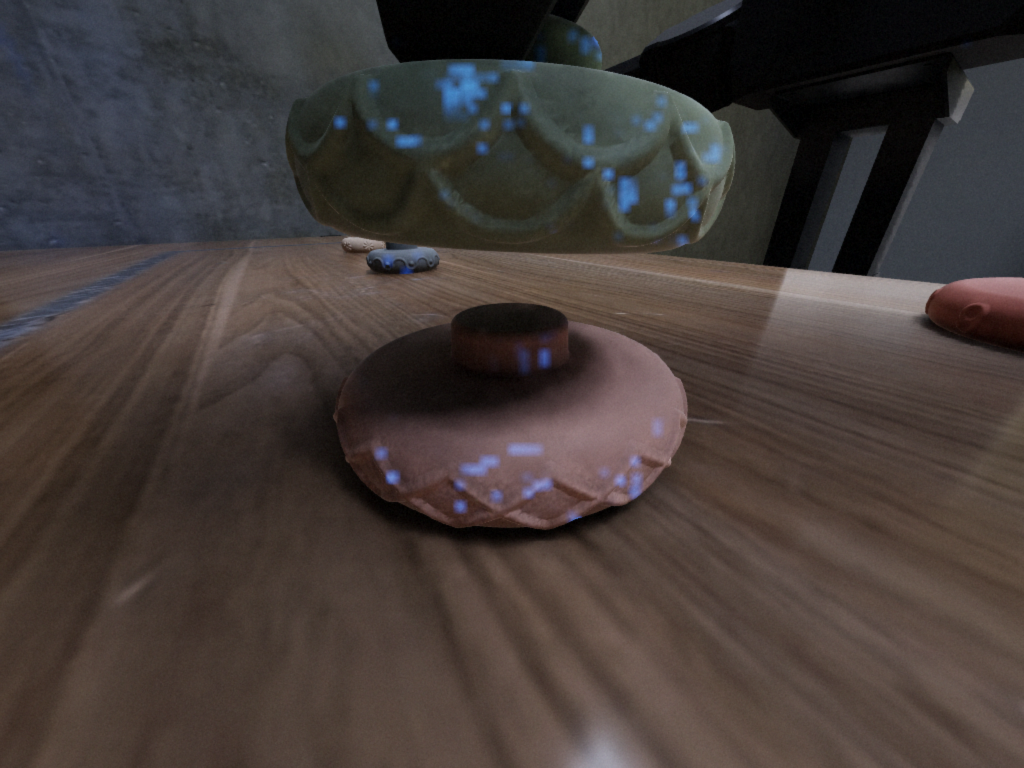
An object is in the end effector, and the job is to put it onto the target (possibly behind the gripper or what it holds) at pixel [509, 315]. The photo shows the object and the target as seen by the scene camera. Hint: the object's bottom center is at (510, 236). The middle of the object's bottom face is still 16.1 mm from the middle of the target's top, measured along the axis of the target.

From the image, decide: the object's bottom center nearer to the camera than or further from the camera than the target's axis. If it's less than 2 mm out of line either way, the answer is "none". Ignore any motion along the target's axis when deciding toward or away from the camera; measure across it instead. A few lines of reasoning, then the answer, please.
Bottom at (510, 236), target at (509, 315)
Gap along the axis ≈ 16.1 mm
Pushed straight on, it lands at (511, 320)
Its miss has a component of 5.2 px nearer to the camera
Scale that way ≈ 1.31 px/mm
Offset = 5.2 / 1.31 = 4.0 mm
=> nearer
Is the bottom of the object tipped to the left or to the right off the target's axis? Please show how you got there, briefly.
Bottom at (510, 236)
20 mm back along its center line: (515, 101)
If it were straight, that would be at (508, 101)
The difference has a component of 7.2 px to the right
At about 6.22 px/mm, that's 7.2 / 6.22 = 1.2 mm
Its top leans asin(1.2 / 20) = 3° that way, so its bottom points to the left
=> left
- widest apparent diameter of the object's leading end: 369 px
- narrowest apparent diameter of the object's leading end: 28 px
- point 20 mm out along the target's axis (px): (507, 213)
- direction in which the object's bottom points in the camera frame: [-0.04, 0.89, 0.45]
